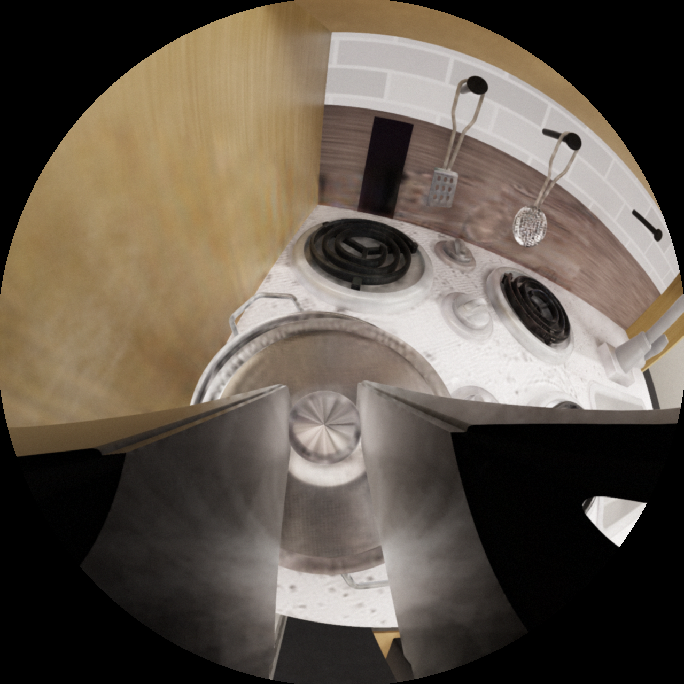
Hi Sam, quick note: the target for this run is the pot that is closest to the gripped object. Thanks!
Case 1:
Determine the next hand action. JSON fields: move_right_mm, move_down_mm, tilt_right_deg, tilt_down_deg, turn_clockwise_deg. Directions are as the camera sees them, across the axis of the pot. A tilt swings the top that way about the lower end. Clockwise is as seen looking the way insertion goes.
{"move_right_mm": -4.0, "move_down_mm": -7.7, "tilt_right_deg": 3, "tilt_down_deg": -1, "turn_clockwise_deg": 0}

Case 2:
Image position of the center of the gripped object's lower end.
(326, 436)

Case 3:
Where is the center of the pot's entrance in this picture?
(314, 418)

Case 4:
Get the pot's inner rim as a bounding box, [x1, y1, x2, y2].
[190, 313, 439, 552]

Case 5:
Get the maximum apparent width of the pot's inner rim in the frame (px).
250

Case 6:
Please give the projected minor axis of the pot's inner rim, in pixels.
237

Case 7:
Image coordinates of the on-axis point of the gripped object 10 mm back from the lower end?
(325, 430)

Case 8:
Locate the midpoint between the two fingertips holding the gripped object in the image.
(320, 395)

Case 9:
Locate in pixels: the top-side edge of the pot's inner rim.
(320, 313)

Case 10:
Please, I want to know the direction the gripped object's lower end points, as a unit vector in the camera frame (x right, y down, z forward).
[-0.03, 0.53, 0.84]

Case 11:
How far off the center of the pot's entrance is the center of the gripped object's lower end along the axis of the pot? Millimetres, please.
Hard to tell from nearly end-on: probably 1 to 12 mm. A side view would help.

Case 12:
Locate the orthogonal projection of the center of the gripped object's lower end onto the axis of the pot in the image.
(314, 413)

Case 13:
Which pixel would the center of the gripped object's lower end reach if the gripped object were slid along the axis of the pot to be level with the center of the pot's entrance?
(325, 439)

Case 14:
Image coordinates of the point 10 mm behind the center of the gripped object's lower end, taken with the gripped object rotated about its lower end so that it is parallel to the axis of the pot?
(327, 429)

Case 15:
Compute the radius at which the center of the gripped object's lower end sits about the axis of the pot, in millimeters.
9
